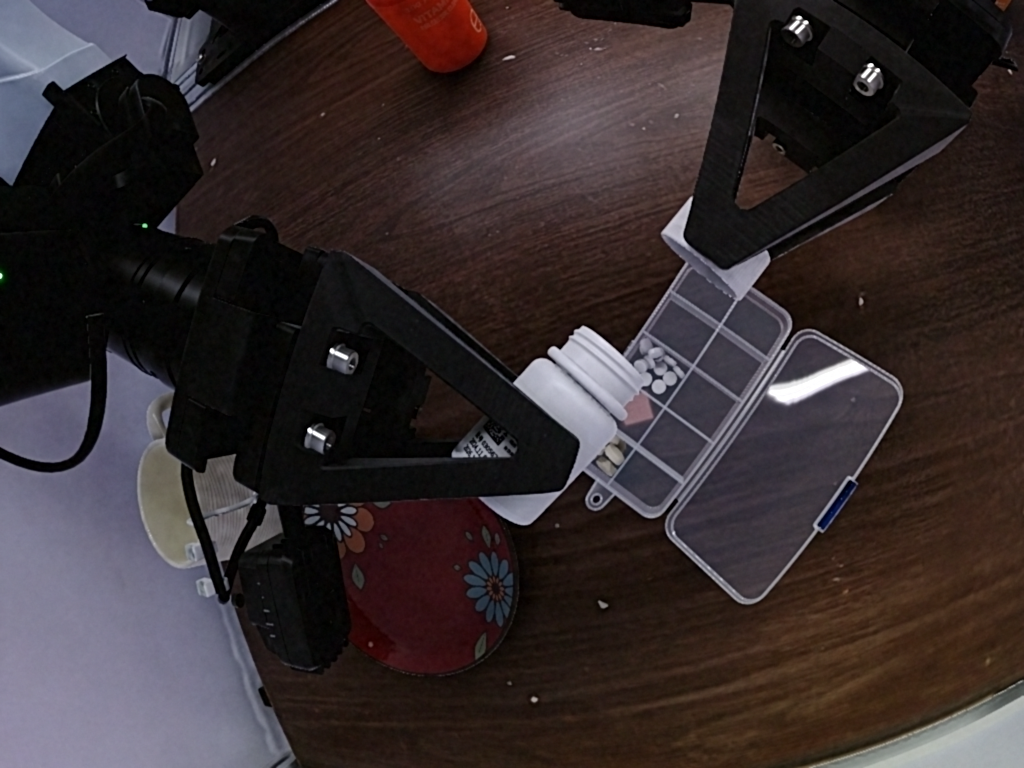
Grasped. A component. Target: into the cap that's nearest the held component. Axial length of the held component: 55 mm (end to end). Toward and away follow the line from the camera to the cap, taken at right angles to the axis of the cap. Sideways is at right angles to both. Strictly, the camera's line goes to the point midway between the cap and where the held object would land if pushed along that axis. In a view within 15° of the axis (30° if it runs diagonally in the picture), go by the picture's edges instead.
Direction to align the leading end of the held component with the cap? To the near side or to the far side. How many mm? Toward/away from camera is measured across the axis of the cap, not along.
Unclear from this view: probably between 3.0 mm to the near side and 8.0 mm to the far side. A closer look or another angle would help.

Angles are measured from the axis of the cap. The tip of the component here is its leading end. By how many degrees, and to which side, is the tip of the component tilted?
2° to the right

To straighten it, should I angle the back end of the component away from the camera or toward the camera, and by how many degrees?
Away from the camera, 13 degrees
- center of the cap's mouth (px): (700, 267)
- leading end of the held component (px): (614, 354)
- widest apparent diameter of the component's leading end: 85 px
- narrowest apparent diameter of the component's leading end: 9 px
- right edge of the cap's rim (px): (736, 298)
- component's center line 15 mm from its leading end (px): (579, 392)
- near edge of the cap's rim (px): (704, 262)
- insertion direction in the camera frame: [0.60, -0.74, -0.30]
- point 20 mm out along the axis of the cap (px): (657, 320)
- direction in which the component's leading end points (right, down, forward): [0.67, -0.74, -0.08]
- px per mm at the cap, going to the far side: 0.4
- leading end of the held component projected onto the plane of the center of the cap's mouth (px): (691, 260)
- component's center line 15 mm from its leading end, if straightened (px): (581, 392)
